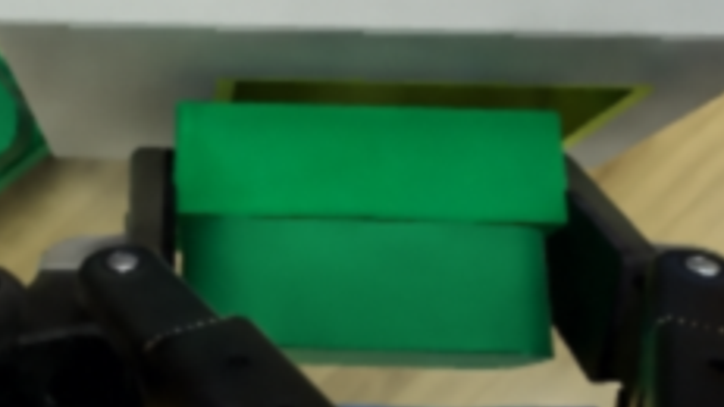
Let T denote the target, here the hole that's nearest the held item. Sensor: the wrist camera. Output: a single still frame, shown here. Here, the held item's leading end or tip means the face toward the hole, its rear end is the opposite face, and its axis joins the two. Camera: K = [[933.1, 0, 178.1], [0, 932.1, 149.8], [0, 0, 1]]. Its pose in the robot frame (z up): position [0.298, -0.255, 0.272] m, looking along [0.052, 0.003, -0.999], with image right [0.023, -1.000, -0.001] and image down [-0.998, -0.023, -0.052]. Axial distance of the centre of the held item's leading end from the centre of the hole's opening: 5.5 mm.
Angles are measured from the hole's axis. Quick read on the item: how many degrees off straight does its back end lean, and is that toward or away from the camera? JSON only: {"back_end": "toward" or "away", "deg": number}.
{"back_end": "toward", "deg": 2.3}

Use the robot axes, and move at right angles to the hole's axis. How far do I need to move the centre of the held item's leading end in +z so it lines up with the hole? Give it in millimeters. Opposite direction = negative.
-4.9

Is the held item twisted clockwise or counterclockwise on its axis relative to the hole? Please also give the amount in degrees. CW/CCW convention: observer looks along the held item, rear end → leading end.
0.5 deg clockwise

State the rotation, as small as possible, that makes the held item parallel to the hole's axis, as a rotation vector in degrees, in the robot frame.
[0, -2, 0]

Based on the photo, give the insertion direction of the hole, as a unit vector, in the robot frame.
[0.98, 0.00, -0.22]

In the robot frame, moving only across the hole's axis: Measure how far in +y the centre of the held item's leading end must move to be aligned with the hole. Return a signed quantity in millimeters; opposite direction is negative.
-12.1

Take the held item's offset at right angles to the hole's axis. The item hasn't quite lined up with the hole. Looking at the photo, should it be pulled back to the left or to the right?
It should be pulled back to the right.

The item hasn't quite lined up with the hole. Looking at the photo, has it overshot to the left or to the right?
It has overshot to the left.

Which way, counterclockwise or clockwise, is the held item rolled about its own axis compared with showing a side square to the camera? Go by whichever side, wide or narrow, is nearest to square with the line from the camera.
Clockwise

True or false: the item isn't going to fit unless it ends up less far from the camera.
False

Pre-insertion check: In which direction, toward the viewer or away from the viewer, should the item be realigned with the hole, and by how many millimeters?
Away from the viewer, 7.5 mm

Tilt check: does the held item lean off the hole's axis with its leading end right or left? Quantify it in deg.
0.3 deg left
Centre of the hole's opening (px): [410, 116]
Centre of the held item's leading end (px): [351, 136]
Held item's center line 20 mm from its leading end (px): [354, 245]
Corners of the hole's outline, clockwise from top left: [235, 80], [637, 89], [554, 146], [225, 139]
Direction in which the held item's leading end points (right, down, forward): [0.03, -0.95, 0.31]
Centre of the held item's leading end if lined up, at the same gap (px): [411, 145]
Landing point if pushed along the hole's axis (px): [350, 106]
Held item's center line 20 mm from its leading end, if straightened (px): [354, 246]
